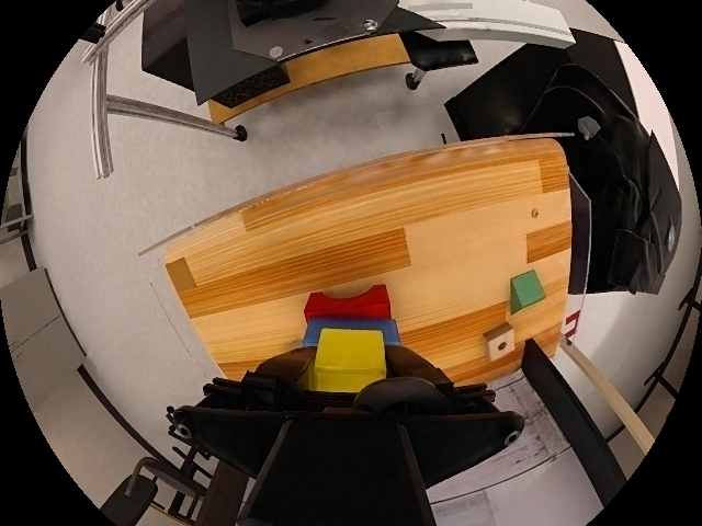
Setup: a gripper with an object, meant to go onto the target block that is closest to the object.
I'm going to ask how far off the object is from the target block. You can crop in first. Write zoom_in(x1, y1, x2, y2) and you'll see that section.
zoom_in(230, 230, 450, 450)
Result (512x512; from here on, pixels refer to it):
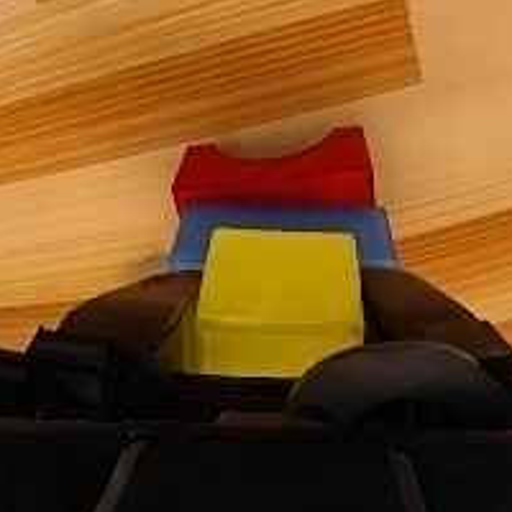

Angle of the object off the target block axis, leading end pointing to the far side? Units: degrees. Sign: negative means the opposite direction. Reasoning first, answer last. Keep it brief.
If it were straight, the object would be seen about 40° from end-on
It's seen about 40° from end-on
Its tail end leans 40 - 40 = 0°
Answer: 0

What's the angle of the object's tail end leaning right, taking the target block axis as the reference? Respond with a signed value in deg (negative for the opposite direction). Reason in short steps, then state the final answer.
Leading end at (281, 278)
20 mm back along its center line: (279, 341)
If it were straight, that would be at (278, 340)
The difference has a component of 0.5 px right
At about 5.04 px/mm, that's 0.5 / 5.04 = 0.1 mm
Its tail end leans asin(0.1 / 20) = 0° that way
Answer: 0

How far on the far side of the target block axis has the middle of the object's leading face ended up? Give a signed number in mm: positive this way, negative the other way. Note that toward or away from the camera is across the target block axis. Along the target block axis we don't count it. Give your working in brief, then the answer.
Leading end at (281, 278), target block at (283, 302)
Gap along the axis ≈ 14.8 mm
Pushed straight on, it lands at (283, 241)
Its miss has a component of 60.7 px to the near side
Scale that way ≈ 2.93 px/mm
Offset = 60.7 / 2.93 = 20.7 mm
Answer: -20.7

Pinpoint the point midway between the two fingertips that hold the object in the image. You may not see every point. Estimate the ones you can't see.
(281, 310)

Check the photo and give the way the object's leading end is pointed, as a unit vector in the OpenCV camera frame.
[0.02, -0.33, 0.94]

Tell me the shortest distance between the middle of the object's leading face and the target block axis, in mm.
20.7 mm
